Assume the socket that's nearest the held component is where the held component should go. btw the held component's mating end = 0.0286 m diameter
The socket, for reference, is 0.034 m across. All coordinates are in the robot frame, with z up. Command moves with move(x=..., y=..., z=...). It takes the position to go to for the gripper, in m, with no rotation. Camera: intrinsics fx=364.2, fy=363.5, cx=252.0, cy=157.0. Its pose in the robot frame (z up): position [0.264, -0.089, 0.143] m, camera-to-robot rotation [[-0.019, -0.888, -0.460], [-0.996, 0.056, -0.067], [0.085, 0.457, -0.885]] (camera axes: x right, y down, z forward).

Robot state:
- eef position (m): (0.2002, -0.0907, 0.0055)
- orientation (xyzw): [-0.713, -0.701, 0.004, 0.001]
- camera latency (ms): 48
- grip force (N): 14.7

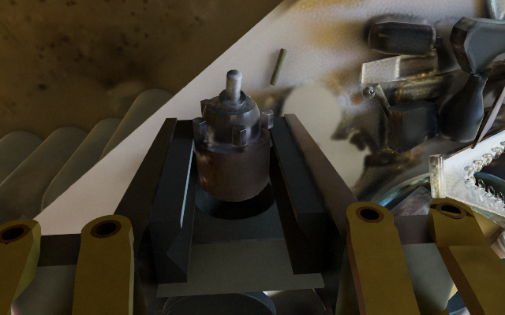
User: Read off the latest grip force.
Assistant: 14.7 N
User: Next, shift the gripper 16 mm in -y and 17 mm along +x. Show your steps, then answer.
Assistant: Now at (0.2002, -0.0907, 0.0055)
Move by (0.0170, -0.0160, 0.0000)
x: 0.2002 + 0.0170 = 0.2172
y: -0.0907 - 0.0160 = -0.1067
z: 0.0055 + 0.0000 = 0.0055
So: move(x=0.2172, y=-0.1067, z=0.0055)
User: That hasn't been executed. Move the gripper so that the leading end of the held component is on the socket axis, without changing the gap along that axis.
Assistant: move(x=0.2002, y=-0.0910, z=0.0056)
